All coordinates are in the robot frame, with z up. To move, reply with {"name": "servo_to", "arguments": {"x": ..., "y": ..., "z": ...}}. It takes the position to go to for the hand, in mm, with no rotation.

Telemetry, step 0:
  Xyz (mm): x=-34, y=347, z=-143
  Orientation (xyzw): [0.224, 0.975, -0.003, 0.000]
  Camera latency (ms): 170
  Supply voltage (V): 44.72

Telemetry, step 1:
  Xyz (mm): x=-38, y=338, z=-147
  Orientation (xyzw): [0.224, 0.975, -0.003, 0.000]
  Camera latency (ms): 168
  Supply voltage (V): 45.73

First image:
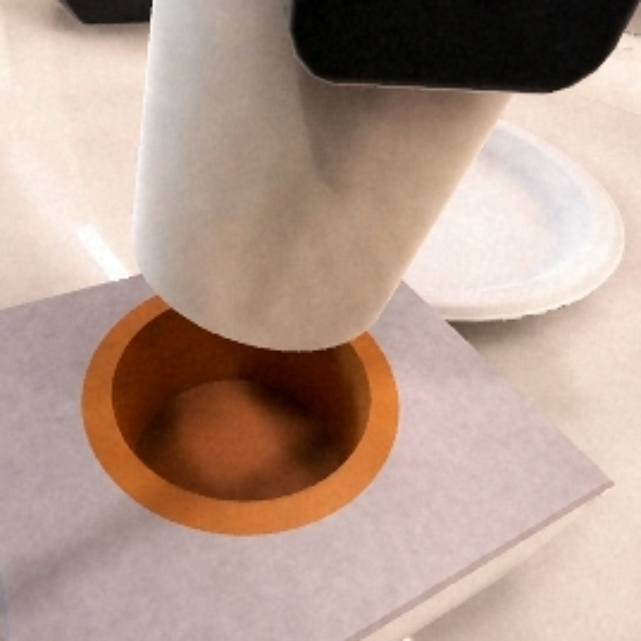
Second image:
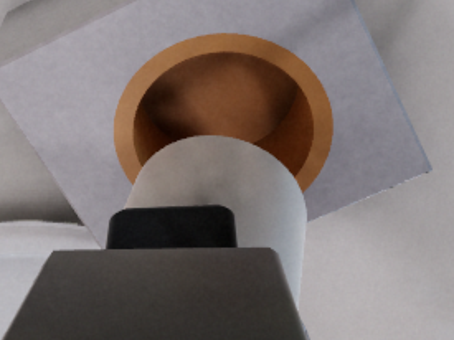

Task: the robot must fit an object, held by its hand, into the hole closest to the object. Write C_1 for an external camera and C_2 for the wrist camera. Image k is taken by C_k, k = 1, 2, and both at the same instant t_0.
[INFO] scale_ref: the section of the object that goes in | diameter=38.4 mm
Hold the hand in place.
{"name": "servo_to", "arguments": {"x": -38, "y": 338, "z": -147}}
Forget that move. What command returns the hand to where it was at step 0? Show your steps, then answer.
Now at x=-38, y=338, z=-147
Move by x=4, y=9, z=4
x: -38 + 4 = -34
y: 338 + 9 = 347
z: -147 + 4 = -143
=> {"name": "servo_to", "arguments": {"x": -34, "y": 347, "z": -143}}
